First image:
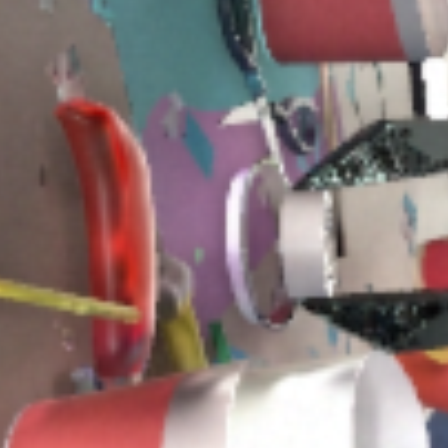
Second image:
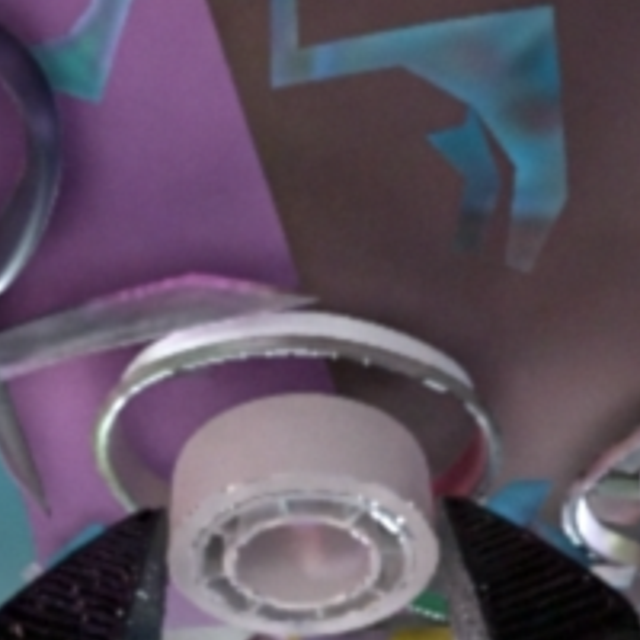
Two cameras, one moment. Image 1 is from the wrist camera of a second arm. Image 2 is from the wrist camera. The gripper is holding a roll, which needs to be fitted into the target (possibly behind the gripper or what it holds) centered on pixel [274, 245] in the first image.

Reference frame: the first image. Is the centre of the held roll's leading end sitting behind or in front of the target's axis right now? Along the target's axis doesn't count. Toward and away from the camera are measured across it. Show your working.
The first image: leading end at [287, 245], target at [274, 245]
The second image: leading end at [301, 484], target at [296, 471]
Let g be the gap along the axis, d the offset away from the first image's camera, and s the offset downward in the first image
s ≈ 0.6 mm
In the first image it looks 6.6 mm out along the axis: 0.95 g + 0.32 d = 6.6
In the second image it looks 2.7 mm out along the axis: 0.86 g - 0.51 d + 0.06 s = 2.7
Solving: g = 5.6 mm, d = 4.1 mm
Answer: behind
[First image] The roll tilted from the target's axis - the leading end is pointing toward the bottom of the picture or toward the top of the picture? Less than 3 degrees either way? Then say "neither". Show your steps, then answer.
Leading end at [287, 245]
20 mm back along its center line: [328, 243]
If it were straight, that would be at [326, 242]
The difference has a component of 1.2 px toward the bottom of the picture
At about 2.05 px/mm, that's 1.2 / 2.05 = 0.6 mm
Its back end leans asin(0.6 / 20) = 2° that way, so its leading end points toward the top of the picture
Answer: neither
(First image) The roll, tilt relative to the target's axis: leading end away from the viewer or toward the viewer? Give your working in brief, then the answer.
If it were straight, the roll would be seen about 72° from end-on
It's seen about 83° from end-on
Its back end leans 83 - 72 = 11° away from the viewer, so its leading end points toward the viewer
Answer: toward
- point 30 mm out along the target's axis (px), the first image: [332, 240]
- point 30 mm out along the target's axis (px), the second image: [291, 601]
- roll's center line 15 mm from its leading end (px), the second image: [302, 542]
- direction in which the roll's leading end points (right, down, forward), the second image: [-0.02, -0.78, 0.63]
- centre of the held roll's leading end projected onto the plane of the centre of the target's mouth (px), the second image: [301, 461]
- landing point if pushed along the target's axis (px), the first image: [276, 246]
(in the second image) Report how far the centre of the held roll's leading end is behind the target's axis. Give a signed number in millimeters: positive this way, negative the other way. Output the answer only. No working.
-4.0
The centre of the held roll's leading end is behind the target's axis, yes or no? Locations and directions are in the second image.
no
